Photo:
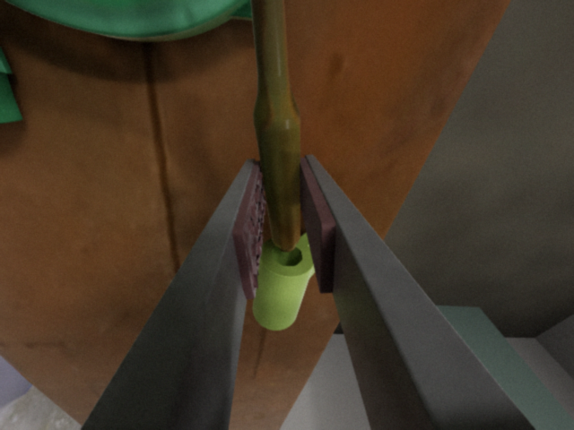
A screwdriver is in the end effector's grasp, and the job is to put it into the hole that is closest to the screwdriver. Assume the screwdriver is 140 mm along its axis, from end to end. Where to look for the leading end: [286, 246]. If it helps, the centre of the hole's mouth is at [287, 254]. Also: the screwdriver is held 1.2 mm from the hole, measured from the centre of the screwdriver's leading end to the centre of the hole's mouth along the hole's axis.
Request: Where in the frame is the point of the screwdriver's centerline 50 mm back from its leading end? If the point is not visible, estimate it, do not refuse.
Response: [280, 166]
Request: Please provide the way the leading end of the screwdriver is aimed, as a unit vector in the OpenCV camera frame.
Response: [0.05, 0.72, 0.69]
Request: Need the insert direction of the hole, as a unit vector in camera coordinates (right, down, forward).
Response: [-0.16, 0.81, 0.57]
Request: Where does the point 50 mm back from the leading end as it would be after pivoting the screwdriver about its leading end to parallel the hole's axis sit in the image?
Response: [305, 159]
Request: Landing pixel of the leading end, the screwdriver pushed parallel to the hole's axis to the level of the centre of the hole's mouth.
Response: [286, 247]
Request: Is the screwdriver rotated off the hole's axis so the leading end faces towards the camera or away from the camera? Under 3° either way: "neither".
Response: Away
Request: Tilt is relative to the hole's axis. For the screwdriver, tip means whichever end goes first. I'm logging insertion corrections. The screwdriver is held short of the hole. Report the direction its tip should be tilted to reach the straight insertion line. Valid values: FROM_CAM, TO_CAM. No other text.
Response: TO_CAM
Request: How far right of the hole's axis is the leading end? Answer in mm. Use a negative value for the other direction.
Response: -1.1
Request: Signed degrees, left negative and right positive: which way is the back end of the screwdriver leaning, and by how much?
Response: -10°
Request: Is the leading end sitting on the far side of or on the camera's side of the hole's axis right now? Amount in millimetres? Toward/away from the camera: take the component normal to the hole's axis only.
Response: Far side, 4.7 mm
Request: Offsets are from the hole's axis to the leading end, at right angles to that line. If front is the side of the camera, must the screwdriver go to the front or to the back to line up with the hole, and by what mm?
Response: To the front, 4.7 mm.
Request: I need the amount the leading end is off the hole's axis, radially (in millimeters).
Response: 4.8 mm
